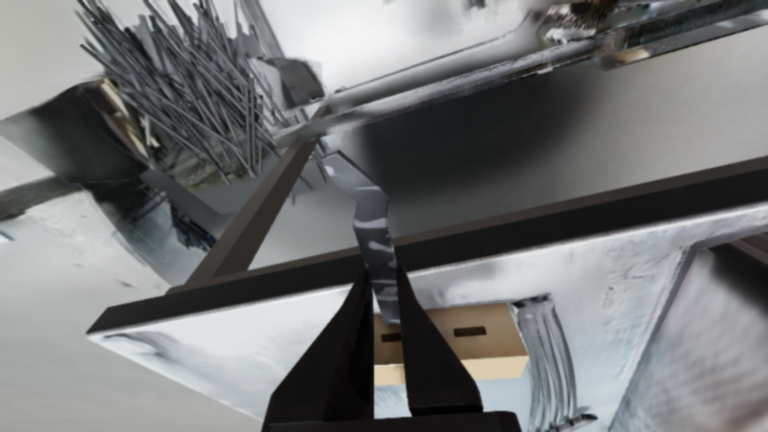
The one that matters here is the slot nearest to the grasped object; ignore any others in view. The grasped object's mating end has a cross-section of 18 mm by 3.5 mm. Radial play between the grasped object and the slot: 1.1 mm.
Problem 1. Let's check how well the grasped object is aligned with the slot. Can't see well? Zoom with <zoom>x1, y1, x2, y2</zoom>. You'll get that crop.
<zoom>350, 250, 450, 350</zoom>
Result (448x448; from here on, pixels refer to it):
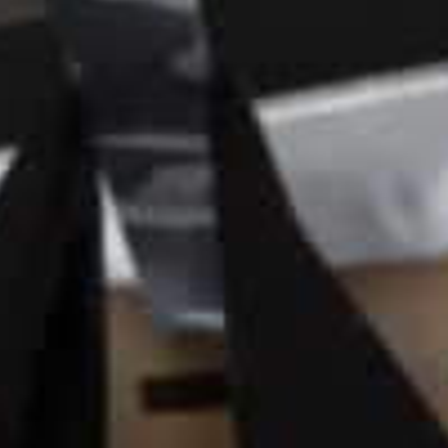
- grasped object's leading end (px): (211, 324)
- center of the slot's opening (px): (207, 391)
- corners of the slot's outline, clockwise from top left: (140, 377), (273, 366), (277, 405), (139, 416)
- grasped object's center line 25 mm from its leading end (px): (185, 231)
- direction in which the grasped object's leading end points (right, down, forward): [0.18, 0.78, 0.60]
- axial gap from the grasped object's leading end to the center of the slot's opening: 0.8 mm
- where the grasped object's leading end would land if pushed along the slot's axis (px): (211, 327)
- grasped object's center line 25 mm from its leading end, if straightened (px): (187, 230)
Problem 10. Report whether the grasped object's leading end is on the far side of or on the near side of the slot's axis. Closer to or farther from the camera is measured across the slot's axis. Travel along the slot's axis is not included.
far side
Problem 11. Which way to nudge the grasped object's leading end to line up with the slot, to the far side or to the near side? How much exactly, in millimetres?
9.5 mm to the near side
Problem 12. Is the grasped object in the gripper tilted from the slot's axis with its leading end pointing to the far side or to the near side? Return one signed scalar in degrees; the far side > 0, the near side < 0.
0.0
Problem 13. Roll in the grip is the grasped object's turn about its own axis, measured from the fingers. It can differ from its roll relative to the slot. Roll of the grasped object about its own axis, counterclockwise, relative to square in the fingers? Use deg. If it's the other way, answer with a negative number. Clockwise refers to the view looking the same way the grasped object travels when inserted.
-9.0
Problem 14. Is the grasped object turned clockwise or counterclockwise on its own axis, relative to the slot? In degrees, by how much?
8.2° clockwise
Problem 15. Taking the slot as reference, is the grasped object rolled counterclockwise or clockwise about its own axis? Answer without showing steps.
clockwise
